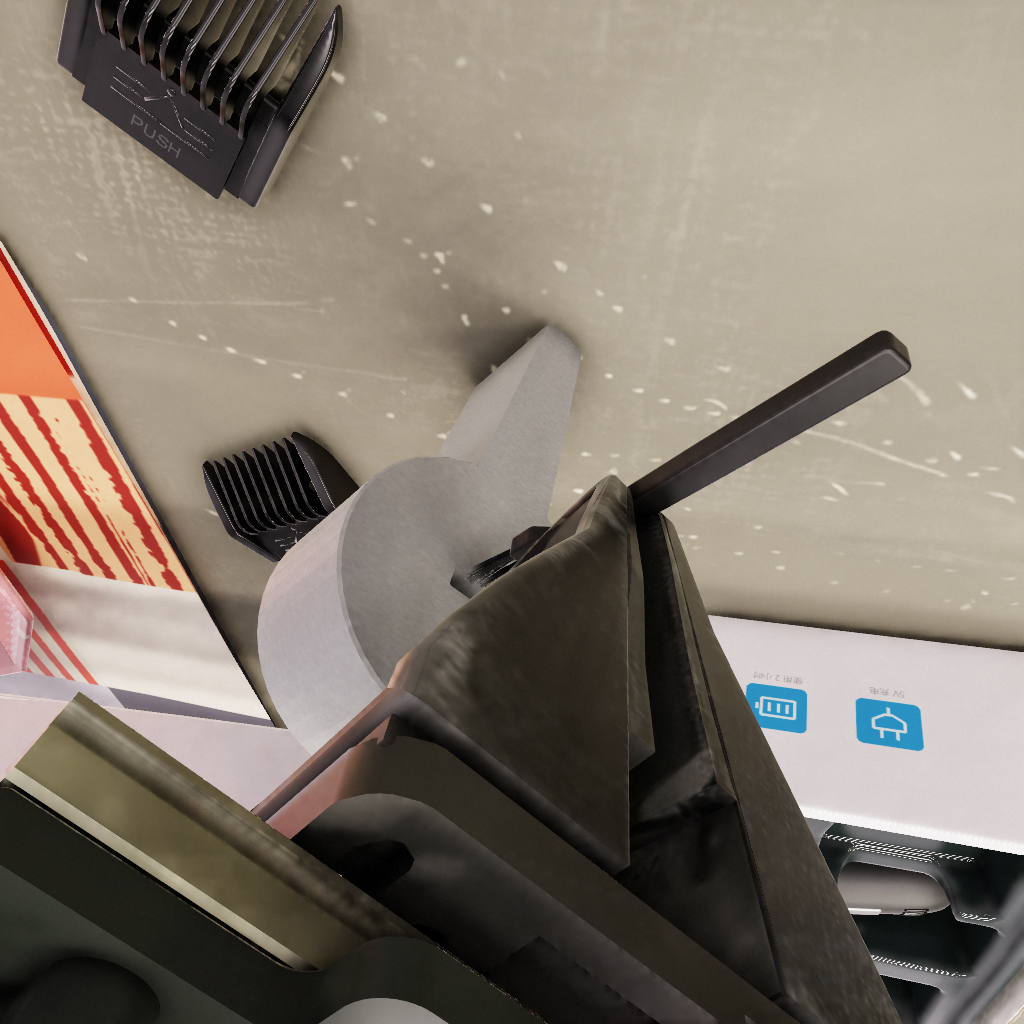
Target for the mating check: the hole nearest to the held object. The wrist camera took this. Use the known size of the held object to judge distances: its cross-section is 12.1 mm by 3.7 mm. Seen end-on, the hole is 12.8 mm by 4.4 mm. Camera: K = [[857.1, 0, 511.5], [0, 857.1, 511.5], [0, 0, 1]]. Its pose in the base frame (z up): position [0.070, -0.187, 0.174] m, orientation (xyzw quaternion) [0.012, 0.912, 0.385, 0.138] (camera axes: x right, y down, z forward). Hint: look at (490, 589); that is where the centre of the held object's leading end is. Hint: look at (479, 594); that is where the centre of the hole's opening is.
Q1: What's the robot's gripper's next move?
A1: Roll the held object 10° clockwise, as seen from its tail end. Then slide it straight in.

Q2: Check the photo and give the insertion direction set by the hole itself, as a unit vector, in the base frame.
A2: [0.73, 0.68, 0.00]

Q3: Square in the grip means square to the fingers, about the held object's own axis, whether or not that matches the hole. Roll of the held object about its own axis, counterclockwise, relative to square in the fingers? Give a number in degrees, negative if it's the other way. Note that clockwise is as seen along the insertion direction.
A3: 17

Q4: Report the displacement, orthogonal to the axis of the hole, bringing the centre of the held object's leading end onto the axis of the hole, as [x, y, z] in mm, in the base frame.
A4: [0.2, -0.2, 0.1]

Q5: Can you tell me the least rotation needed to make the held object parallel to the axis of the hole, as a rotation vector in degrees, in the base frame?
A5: [0, 0, 0]

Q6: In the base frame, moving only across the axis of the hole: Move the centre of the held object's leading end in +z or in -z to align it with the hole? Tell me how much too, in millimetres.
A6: +z, 0.1 mm

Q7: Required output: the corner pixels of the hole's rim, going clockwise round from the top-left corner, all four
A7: (455, 566), (509, 603), (503, 622), (449, 584)

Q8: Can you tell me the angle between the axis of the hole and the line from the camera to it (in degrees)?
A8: 43°

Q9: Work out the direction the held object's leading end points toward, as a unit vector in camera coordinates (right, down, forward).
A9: [-0.61, 0.41, 0.67]

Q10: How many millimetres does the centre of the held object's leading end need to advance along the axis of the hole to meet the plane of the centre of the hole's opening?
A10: 2.9 mm

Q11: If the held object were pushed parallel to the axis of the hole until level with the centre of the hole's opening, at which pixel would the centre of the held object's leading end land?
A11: (481, 595)
